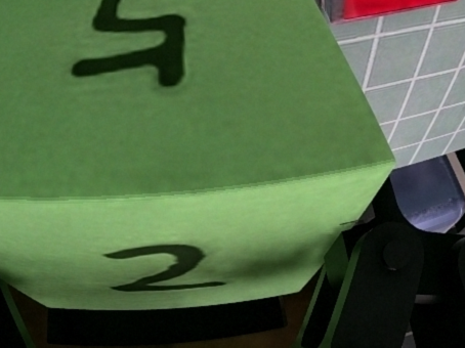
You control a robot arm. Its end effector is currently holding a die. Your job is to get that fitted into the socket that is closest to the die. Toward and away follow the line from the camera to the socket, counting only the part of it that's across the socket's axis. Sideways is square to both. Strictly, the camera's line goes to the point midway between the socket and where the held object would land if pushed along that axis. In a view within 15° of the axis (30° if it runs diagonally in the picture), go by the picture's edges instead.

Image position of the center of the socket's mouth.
[155, 234]
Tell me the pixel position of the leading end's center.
[166, 198]
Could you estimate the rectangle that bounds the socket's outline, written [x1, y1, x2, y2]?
[46, 127, 288, 343]
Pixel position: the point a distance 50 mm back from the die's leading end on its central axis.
[145, 93]
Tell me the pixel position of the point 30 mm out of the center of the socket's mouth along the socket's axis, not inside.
[131, 196]
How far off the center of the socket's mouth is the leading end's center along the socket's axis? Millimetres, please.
8.5 mm
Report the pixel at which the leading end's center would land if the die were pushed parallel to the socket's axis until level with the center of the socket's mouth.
[171, 208]
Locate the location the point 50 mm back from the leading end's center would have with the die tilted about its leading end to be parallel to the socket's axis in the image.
[124, 100]
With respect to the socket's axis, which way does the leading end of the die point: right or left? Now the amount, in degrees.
Left, 5°
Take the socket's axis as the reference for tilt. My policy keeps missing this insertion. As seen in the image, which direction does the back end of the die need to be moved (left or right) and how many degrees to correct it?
Left, 5 degrees
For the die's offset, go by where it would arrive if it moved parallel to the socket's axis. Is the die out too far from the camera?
Yes
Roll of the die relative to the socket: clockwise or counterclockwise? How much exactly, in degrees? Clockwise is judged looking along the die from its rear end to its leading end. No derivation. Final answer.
Clockwise, 1°
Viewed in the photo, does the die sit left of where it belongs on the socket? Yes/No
No
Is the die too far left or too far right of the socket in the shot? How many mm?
Right, 8.6 mm
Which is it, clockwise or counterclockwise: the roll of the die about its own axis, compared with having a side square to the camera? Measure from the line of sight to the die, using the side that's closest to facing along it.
Clockwise
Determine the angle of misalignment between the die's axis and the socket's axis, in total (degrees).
6°
